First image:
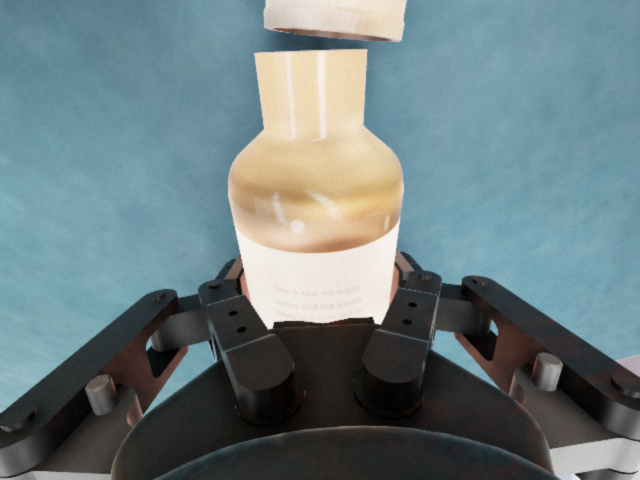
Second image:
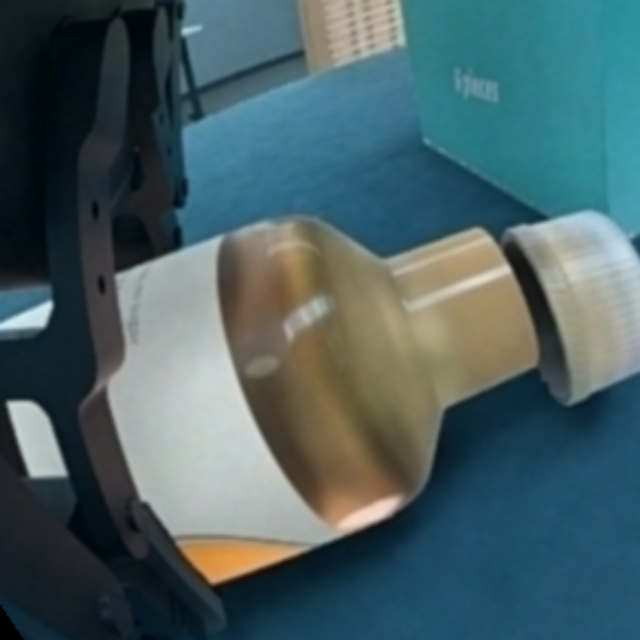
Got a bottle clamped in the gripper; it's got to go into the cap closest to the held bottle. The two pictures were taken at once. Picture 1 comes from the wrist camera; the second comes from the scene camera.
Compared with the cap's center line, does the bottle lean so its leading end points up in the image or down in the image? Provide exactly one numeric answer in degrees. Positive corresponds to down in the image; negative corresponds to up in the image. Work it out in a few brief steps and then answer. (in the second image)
Leading end at (501, 298)
50 mm back along its center line: (295, 380)
If it were straight, that would be at (293, 362)
The difference has a component of 18.2 px down in the image
At about 4.71 px/mm, that's 18.2 / 4.71 = 3.9 mm
Its back end leans asin(3.9 / 50) = 4° that way, so its leading end points up in the image
Answer: -4
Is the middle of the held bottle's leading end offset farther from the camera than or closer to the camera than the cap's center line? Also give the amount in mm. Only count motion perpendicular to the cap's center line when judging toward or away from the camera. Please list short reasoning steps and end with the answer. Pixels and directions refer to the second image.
The second image: leading end at (501, 298), cap at (532, 319)
The first image: leading end at (310, 51), cap at (332, 35)
Let g be the gap along the axis, d the offset away from the second image's camera, and s the offset downward in the second image
s ≈ -6.5 mm
In the second image it looks 5.1 mm out along the axis: 0.98 g + 0.21 d + 0.01 s = 5.1
In the first image it looks -6.3 mm across the axis (right is positive): -0.79 d + 0.61 s = -6.3
Solving: g = 4.6 mm, d = 3.0 mm
Answer: farther, 3.0 mm
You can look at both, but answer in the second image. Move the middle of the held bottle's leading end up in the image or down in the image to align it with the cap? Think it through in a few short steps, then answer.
Leading end at (501, 298), cap at (532, 319)
Gap along the axis ≈ 4.6 mm
Pushed straight in, it lands at (520, 292)
Its miss has a component of 28.9 px up in the image
Scale that way ≈ 4.43 px/mm
Offset = 28.9 / 4.43 = 6.5 mm
Answer: down
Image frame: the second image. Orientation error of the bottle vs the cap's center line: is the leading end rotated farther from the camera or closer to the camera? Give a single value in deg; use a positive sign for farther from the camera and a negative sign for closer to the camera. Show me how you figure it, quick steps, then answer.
If it were straight, the bottle would be seen about 80° from end-on
It's seen about 76° from end-on
Its back end leans 80 - 76 = 4° closer to the camera, so its leading end points farther from the camera
Answer: +4
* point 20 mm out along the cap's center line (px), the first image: (326, 106)
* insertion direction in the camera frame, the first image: [0.08, -0.83, -0.55]
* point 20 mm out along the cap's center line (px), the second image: (447, 347)
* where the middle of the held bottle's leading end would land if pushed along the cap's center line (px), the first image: (311, 32)
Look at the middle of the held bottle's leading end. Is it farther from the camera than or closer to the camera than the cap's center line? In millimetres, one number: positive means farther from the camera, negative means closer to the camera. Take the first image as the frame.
-3.3
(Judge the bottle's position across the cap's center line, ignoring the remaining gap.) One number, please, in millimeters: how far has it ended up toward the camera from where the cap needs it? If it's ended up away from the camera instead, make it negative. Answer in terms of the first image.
+3.3 mm
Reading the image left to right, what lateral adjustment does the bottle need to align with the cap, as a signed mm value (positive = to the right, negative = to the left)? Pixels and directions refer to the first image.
+6.3 mm
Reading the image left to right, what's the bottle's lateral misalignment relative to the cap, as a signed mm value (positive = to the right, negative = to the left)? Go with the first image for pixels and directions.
-6.3 mm
